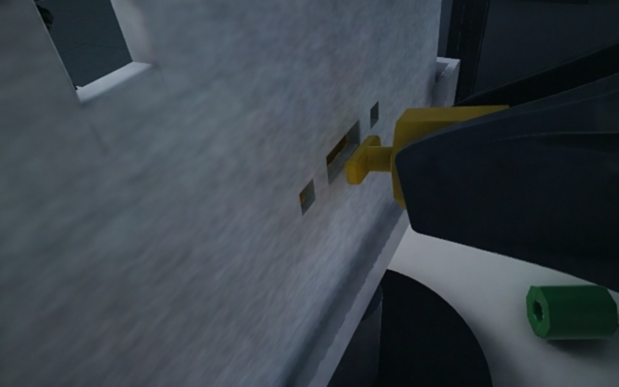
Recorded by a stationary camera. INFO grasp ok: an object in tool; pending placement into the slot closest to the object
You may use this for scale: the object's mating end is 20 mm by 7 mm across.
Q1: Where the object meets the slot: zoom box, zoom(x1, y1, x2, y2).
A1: zoom(290, 100, 410, 220)
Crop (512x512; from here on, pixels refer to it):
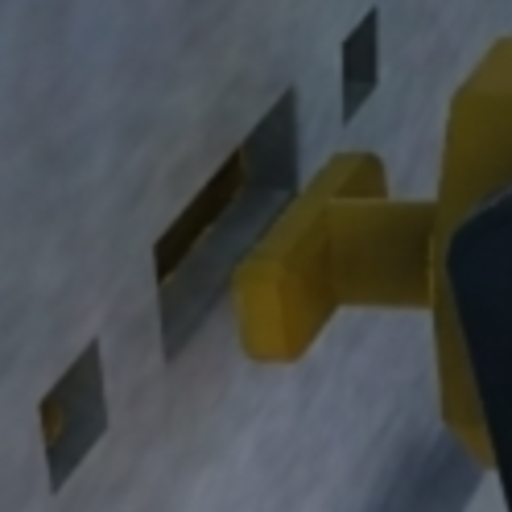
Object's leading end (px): [284, 251]
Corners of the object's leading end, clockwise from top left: [326, 147], [337, 239], [238, 368], [222, 266]
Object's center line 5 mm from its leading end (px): [356, 253]
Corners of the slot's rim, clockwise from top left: [294, 88], [298, 195], [169, 360], [159, 248]
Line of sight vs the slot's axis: 68°
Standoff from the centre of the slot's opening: 5 mm
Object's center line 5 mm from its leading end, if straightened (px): [355, 266]
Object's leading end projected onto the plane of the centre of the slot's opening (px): [217, 238]
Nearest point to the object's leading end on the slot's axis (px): [301, 232]
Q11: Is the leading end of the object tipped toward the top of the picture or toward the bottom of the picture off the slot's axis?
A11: Down
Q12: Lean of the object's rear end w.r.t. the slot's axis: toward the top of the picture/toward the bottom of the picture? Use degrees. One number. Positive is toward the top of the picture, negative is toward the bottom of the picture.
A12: 10
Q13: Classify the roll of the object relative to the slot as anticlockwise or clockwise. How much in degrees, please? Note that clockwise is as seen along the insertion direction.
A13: Clockwise, 8°
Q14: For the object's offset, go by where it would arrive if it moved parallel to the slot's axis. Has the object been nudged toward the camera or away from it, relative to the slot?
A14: Toward it
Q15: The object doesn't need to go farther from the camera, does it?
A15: Yes, it does.
